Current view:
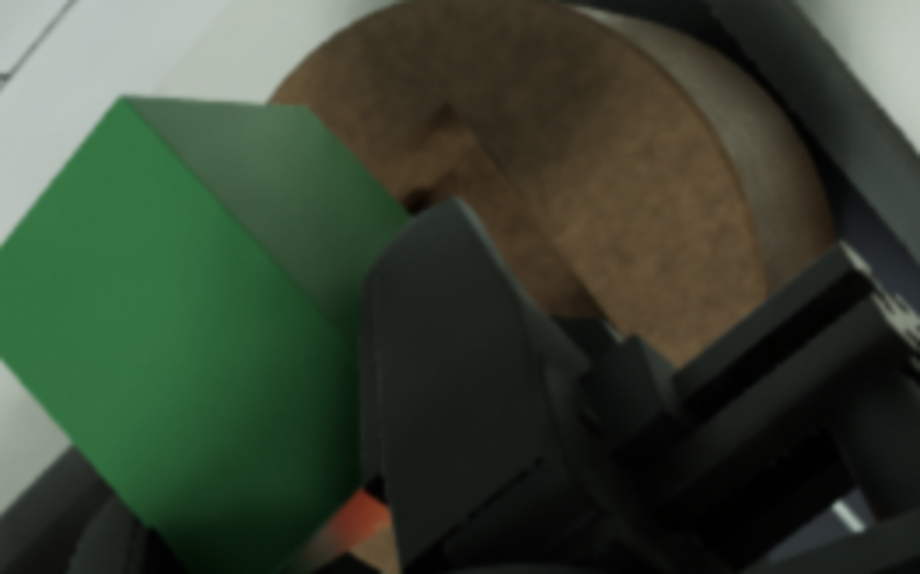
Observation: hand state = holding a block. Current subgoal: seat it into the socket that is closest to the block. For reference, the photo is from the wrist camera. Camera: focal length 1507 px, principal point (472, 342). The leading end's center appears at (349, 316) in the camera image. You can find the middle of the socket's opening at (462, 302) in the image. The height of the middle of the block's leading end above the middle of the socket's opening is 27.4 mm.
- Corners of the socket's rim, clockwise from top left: (297, 243), (447, 101), (645, 367), (477, 498)
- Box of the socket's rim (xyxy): [297, 101, 645, 498]
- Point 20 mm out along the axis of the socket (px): (386, 319)
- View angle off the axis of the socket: 26 degrees
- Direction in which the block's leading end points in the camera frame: [0.33, -0.12, 0.94]
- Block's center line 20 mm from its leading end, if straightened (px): (245, 338)
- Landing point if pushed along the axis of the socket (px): (459, 293)
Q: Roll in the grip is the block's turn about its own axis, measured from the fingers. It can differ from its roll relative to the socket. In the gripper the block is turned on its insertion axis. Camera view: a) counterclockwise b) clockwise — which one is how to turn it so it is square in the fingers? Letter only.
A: b
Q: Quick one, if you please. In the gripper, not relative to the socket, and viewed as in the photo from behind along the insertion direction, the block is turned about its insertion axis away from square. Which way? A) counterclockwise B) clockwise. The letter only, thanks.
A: A
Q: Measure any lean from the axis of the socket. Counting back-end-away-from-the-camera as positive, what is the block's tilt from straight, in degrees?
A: -6 degrees
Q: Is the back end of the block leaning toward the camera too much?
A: Yes
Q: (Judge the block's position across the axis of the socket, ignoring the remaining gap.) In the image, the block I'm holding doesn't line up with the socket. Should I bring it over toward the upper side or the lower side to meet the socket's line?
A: lower
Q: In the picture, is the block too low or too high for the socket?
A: It's too high in the picture.
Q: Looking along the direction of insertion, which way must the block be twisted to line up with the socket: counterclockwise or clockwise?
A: clockwise
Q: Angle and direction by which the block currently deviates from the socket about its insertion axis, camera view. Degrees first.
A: 6° counterclockwise
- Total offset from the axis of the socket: 1.2 mm
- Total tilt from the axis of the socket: 6 degrees
